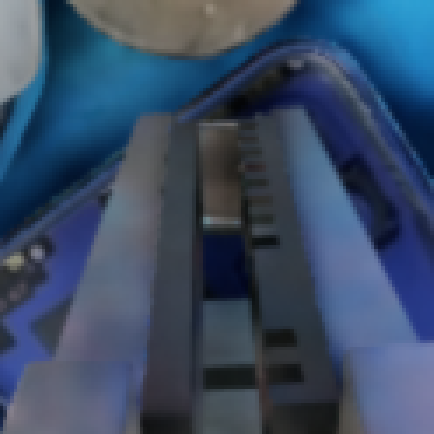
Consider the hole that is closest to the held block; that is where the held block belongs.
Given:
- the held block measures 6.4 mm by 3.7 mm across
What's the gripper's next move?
Roll the held block 6.5° counterclockwise, as seen from its rear end. Then push it straight in.
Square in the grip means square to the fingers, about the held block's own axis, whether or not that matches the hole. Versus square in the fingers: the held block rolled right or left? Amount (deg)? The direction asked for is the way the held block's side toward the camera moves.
Hard to tell from this view: somewhere between 11.0° left and 18.0° right. A closer look or another angle would help.
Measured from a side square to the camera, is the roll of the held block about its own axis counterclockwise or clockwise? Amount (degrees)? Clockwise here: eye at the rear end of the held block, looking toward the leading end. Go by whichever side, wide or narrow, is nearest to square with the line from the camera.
Hard to tell from this view: somewhere between 12.0° clockwise and 17.0° counterclockwise. A closer look or another angle would help.
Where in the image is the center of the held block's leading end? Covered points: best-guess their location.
(227, 232)
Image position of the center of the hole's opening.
(234, 376)
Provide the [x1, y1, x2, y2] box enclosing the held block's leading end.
[197, 229, 255, 236]
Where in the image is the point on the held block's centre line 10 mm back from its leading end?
(223, 145)
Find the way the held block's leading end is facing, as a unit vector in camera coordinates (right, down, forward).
[0.04, 0.98, 0.18]
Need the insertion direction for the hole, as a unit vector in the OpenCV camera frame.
[0.04, 0.98, 0.19]
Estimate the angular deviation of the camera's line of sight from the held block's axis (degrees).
78.3°
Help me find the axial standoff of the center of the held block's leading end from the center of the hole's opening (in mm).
17 mm
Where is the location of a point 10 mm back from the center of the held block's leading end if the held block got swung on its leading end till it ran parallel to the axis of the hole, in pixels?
(223, 145)
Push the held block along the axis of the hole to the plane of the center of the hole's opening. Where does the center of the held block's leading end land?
(232, 374)
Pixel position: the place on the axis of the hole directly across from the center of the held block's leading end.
(228, 234)
